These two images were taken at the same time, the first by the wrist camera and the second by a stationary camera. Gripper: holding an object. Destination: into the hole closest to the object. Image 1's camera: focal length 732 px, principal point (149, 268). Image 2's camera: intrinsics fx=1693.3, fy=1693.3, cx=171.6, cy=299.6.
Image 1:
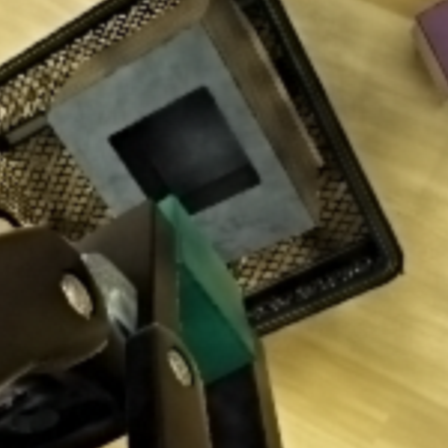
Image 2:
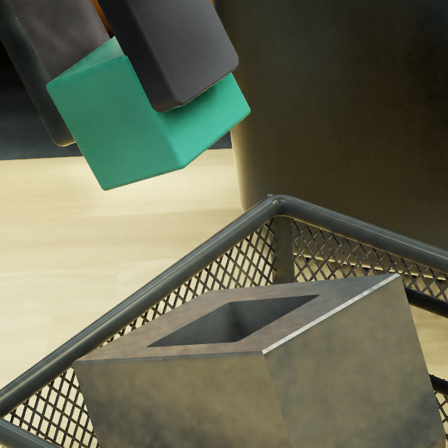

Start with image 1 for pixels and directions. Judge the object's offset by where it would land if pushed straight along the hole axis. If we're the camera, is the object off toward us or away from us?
away from us
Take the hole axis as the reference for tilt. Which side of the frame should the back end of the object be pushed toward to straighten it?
Left
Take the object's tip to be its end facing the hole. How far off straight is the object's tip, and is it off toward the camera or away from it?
5.6°, away from the camera
